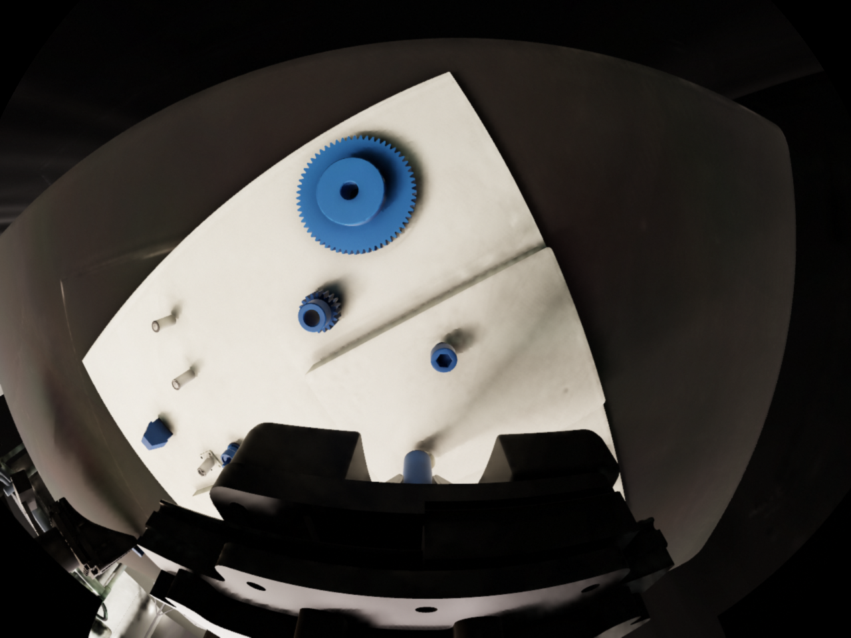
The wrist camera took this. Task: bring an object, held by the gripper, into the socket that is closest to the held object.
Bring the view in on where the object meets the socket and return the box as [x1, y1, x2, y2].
[360, 430, 460, 530]
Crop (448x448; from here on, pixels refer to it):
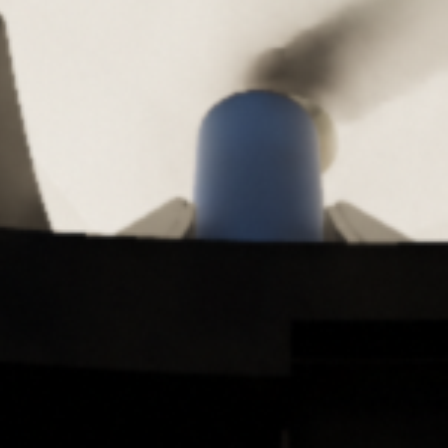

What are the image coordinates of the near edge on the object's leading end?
[257, 87]

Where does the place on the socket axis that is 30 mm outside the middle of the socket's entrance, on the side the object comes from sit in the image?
[278, 296]

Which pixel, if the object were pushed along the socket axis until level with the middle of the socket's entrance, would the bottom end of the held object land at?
[258, 107]

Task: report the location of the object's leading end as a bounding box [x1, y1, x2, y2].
[196, 87, 318, 191]

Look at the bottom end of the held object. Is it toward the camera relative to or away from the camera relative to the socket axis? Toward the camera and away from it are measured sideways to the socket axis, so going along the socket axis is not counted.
toward

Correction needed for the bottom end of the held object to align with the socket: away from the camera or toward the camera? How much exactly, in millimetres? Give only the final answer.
away, 6.4 mm

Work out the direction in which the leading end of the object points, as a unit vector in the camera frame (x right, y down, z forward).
[-0.02, -0.08, 1.00]

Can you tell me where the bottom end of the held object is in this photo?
[257, 140]

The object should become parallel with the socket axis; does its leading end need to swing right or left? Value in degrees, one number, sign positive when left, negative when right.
0

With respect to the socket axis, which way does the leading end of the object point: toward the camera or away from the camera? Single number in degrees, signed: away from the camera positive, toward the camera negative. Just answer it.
9

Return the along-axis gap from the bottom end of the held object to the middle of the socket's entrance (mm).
7.2 mm

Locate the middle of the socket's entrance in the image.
[276, 143]
